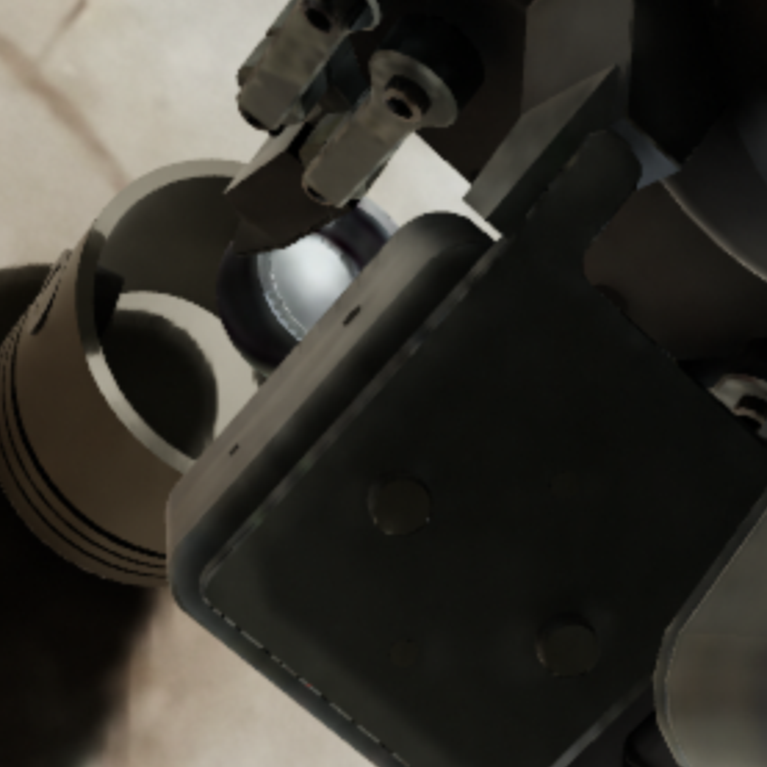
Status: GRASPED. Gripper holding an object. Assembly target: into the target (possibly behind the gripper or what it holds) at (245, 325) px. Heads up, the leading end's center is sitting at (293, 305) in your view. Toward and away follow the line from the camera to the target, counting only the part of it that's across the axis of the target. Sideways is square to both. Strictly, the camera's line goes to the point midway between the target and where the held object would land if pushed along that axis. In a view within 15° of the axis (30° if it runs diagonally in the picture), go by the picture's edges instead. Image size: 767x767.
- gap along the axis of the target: 5 mm

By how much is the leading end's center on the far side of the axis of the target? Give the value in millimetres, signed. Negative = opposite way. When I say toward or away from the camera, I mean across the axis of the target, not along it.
6

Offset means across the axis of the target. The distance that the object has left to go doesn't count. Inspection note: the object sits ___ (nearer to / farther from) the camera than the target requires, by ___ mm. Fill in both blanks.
Farther from, 6 mm
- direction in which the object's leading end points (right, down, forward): [-0.38, 0.16, 0.91]
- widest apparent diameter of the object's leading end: 178 px
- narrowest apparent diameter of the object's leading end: 147 px
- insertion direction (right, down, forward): [-0.34, 0.23, 0.91]

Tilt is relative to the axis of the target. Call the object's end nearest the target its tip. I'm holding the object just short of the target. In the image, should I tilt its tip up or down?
Down

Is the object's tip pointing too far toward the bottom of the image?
No
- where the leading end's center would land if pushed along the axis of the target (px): (279, 318)
